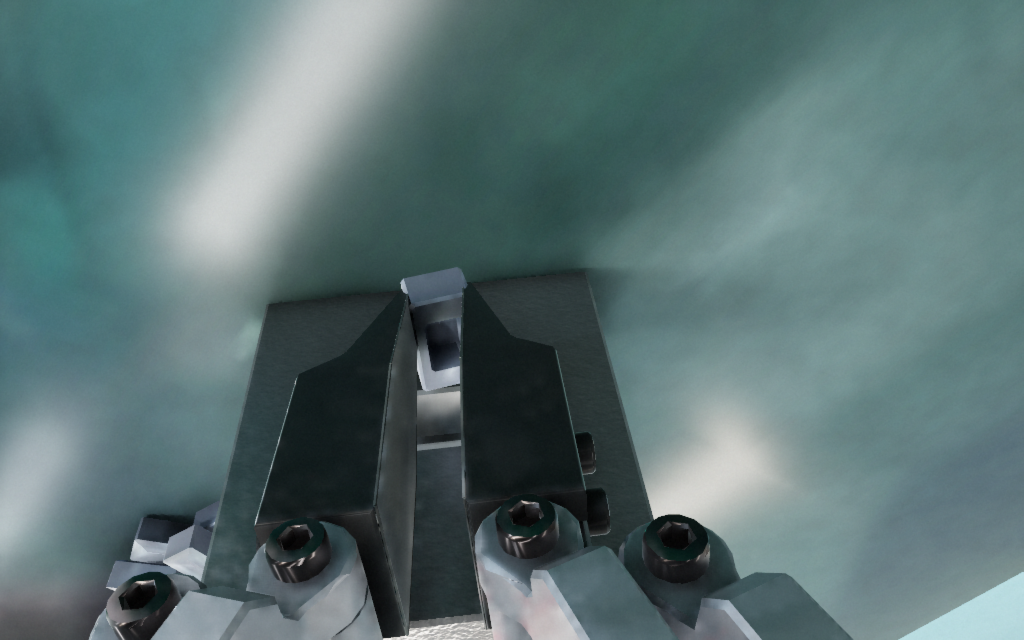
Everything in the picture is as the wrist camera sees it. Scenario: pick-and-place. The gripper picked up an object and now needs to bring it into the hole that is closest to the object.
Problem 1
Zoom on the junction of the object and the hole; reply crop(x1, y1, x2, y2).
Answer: crop(310, 180, 580, 450)
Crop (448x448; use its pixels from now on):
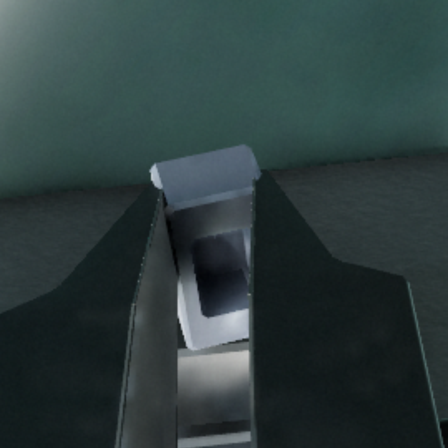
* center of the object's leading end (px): [229, 320]
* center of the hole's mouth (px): [220, 392]
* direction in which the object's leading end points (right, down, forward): [0.06, 0.77, 0.63]
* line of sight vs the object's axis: 47.3°
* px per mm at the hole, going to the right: 9.0
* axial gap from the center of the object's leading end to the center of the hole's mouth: 9.3 mm
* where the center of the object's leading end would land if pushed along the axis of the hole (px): [238, 379]
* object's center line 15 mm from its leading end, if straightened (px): [212, 213]
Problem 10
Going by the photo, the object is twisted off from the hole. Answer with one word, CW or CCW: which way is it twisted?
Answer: CCW
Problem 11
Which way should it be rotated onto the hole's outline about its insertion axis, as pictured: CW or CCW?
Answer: CW
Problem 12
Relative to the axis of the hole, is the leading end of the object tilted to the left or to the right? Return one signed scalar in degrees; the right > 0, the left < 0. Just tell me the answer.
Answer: -0.3
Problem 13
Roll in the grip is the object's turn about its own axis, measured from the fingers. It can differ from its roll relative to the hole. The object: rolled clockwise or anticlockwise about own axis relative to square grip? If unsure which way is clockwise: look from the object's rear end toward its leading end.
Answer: anticlockwise
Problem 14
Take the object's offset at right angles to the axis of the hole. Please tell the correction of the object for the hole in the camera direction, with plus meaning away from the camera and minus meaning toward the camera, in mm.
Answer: -1.6 mm
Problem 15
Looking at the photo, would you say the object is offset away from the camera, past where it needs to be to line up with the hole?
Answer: Yes
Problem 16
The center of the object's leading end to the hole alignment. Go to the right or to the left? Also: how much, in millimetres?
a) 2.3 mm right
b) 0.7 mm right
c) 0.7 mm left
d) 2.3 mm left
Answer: d
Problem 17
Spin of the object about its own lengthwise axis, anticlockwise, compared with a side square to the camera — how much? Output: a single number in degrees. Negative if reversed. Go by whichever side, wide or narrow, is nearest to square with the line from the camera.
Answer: 6.7
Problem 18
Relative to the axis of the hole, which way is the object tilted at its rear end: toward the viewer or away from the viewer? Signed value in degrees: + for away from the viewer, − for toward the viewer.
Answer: 1.1
